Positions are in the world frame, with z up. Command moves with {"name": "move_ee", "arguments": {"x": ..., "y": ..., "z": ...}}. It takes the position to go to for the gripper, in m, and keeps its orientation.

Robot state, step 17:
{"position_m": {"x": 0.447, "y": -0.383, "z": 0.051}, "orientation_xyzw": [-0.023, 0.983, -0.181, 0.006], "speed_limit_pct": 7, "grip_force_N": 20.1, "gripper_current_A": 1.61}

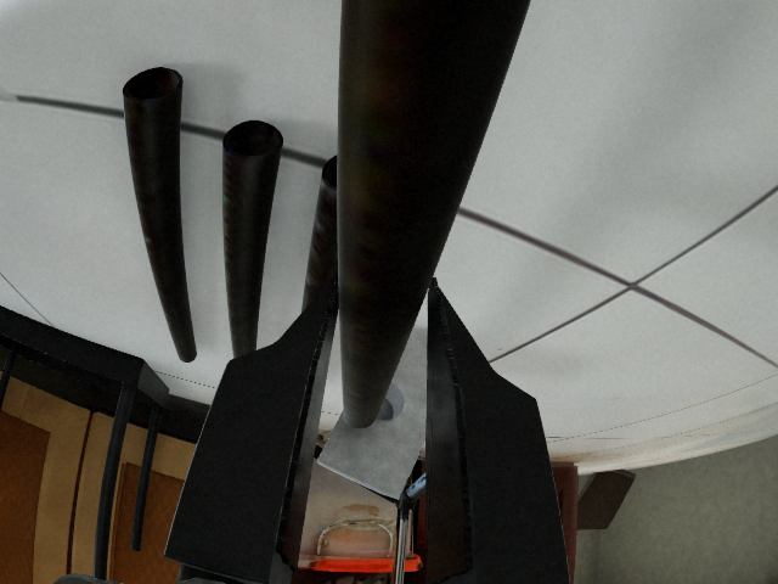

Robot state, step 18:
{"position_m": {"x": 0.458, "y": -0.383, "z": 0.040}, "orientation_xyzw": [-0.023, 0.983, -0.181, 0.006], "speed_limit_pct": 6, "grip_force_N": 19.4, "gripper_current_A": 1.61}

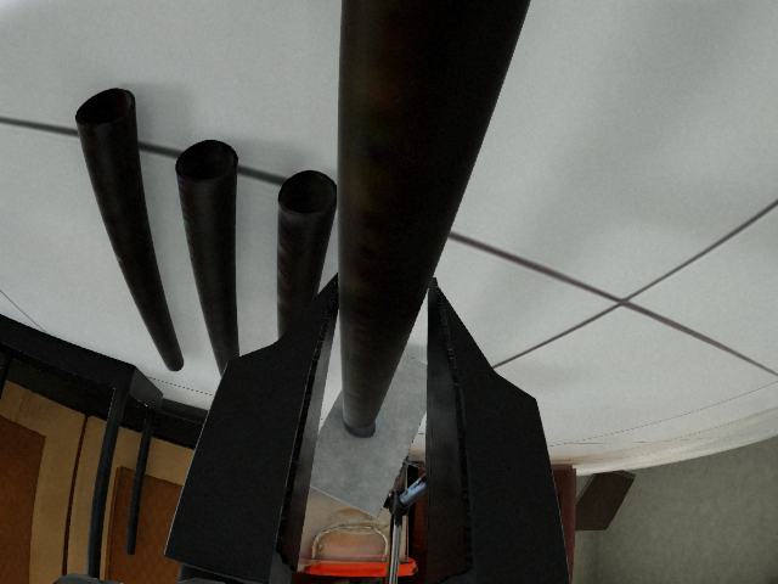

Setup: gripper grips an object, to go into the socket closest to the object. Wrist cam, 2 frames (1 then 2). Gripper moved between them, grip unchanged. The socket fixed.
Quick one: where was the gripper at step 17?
{"x": 0.447, "y": -0.383, "z": 0.051}
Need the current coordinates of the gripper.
{"x": 0.458, "y": -0.383, "z": 0.040}
